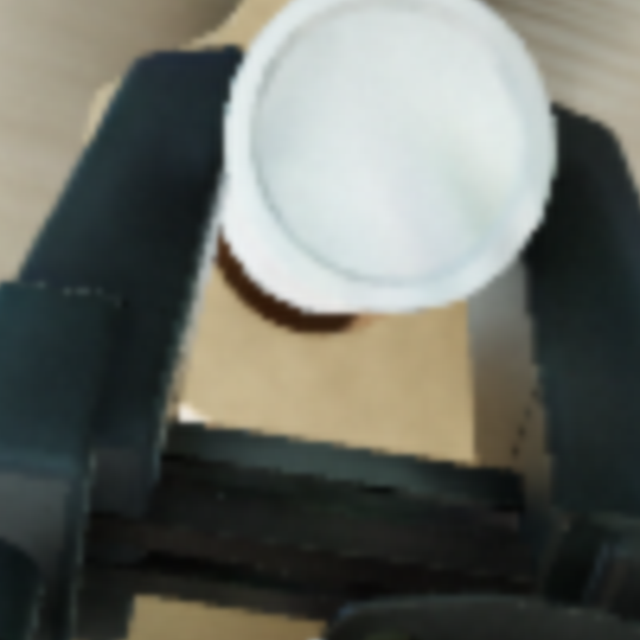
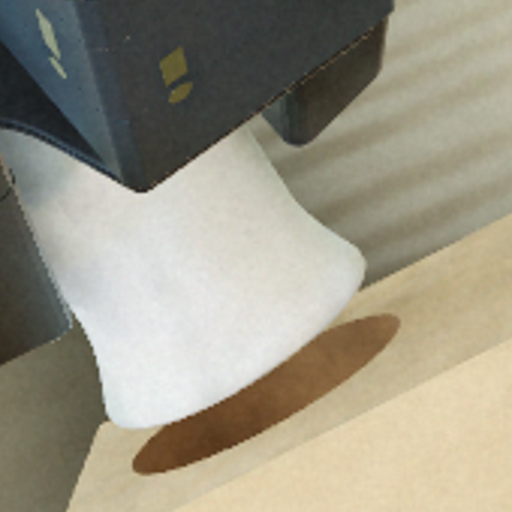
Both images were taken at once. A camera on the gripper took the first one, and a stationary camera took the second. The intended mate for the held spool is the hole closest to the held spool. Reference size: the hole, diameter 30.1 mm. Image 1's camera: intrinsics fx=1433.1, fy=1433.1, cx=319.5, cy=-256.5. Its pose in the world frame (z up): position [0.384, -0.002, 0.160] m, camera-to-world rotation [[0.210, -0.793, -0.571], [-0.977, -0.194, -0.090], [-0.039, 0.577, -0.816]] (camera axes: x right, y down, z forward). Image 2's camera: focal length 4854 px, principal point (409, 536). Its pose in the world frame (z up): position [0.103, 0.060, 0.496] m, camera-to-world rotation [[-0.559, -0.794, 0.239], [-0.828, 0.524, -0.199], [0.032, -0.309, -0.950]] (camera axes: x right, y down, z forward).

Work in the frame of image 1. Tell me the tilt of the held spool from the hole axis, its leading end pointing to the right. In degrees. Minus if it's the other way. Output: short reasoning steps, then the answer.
Leading end at (336, 184)
50 mm back along its center line: (389, 136)
If it were straight, that would be at (433, 103)
The difference has a component of 44.9 px to the left
At about 10.79 px/mm, that's 44.9 / 10.79 = 4.2 mm
Its back end leans asin(4.2 / 50) = 5° that way, so its leading end points to the right
Answer: 5
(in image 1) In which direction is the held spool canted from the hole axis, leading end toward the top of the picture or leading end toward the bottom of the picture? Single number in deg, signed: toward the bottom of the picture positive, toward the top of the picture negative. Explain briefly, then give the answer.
Leading end at (336, 184)
50 mm back along its center line: (389, 136)
If it were straight, that would be at (433, 103)
The difference has a component of 34.7 px toward the bottom of the picture
At about 11.23 px/mm, that's 34.7 / 11.23 = 3.1 mm
Its back end leans asin(3.1 / 50) = 4° that way, so its leading end points toward the top of the picture
Answer: -4
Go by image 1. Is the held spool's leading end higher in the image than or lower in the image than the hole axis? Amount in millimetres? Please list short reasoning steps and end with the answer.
Leading end at (336, 184), hole at (322, 205)
Gap along the axis ≈ 5.4 mm
Pushed straight in, it lands at (329, 190)
Its miss has a component of 14.9 px toward the top of the picture
Scale that way ≈ 8.3 px/mm
Offset = 14.9 / 8.3 = 1.8 mm
Answer: 1.8 mm higher
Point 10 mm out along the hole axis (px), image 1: (336, 193)
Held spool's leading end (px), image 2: (239, 341)
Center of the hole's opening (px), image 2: (265, 393)
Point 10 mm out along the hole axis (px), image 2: (216, 306)
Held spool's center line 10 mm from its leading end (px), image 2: (186, 259)
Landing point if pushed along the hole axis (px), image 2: (266, 388)
